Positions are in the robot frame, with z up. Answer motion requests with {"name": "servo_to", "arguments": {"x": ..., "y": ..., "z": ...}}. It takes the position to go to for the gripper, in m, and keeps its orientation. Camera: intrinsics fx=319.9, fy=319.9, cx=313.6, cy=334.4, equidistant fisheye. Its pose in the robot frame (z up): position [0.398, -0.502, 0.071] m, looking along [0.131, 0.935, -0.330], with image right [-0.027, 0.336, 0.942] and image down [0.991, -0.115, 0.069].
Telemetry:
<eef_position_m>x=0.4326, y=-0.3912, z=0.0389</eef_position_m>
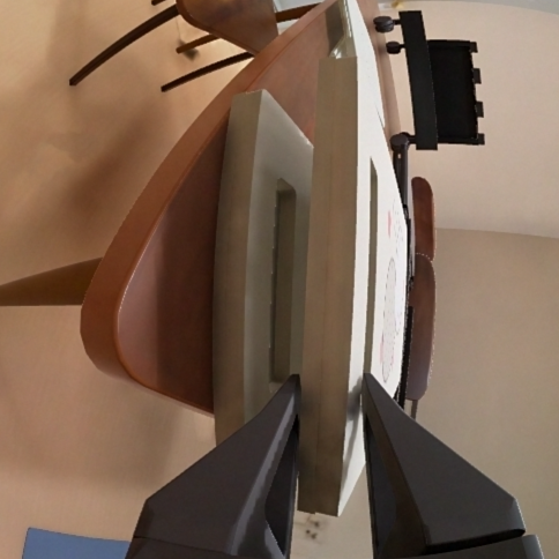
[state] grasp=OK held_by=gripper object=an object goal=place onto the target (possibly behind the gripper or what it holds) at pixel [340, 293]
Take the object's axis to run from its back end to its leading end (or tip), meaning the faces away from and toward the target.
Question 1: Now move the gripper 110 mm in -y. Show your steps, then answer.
Now at x=0.4326, y=-0.3912, z=0.0389
Move by x=0.0000, y=-0.1100, z=0.0000
x: 0.4326 + 0.0000 = 0.4326
y: -0.3912 - 0.1100 = -0.5012
z: 0.0389 + 0.0000 = 0.0389
Final answer: {"name": "servo_to", "arguments": {"x": 0.4326, "y": -0.5012, "z": 0.0389}}
